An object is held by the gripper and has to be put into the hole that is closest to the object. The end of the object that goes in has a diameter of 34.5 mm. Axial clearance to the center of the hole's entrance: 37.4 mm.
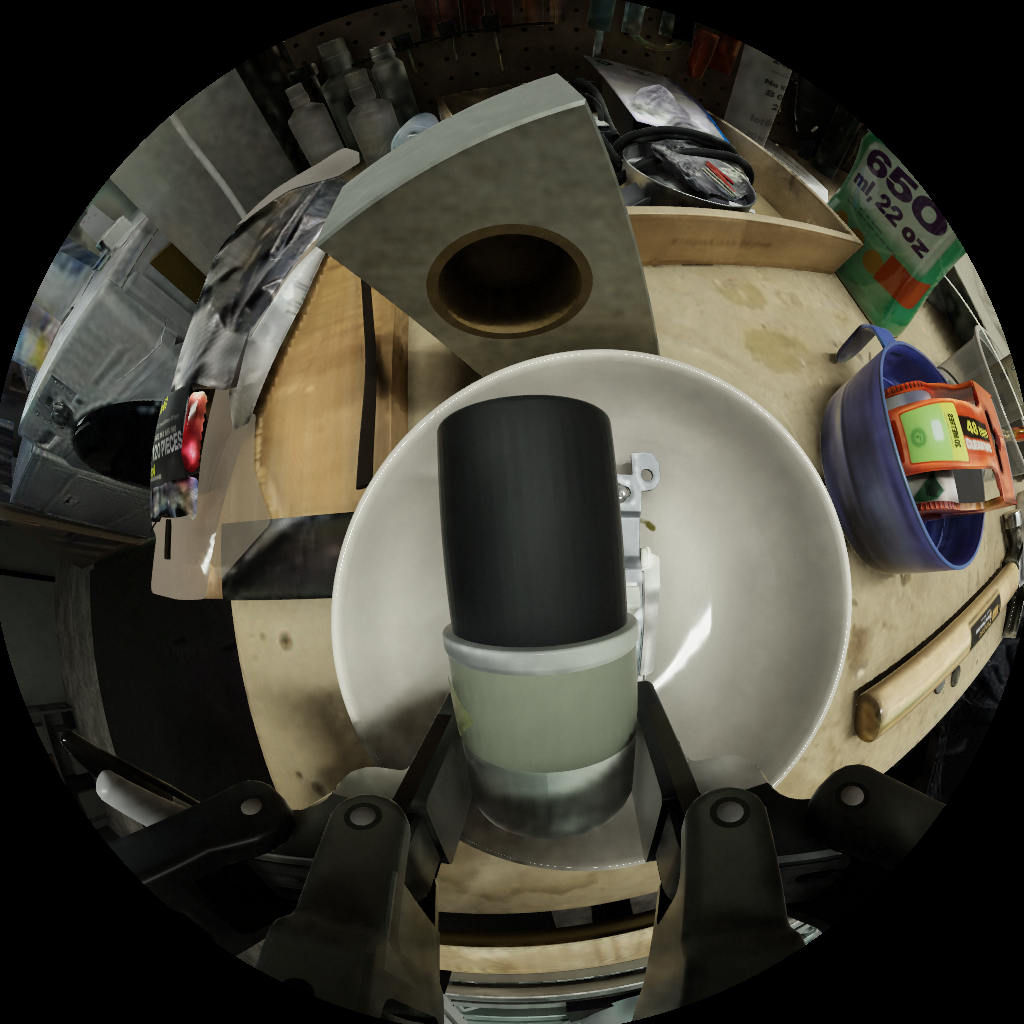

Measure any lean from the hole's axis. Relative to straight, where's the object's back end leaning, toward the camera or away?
It's leaning away from the camera.

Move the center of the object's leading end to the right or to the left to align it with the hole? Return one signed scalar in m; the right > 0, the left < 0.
+0.0002

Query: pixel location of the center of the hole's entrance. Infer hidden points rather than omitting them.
[510, 289]

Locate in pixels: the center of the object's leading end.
[522, 422]

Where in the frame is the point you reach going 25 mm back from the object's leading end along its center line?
[533, 549]

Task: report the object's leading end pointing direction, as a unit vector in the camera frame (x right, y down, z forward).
[-0.08, -1.00, 0.04]

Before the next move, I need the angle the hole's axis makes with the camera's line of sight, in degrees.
44

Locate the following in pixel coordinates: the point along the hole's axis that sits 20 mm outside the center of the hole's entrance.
[516, 351]

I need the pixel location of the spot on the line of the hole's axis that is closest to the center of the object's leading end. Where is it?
[523, 422]

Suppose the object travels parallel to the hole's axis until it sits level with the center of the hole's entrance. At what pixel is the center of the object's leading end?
[509, 289]

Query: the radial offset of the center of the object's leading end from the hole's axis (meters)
0.0003
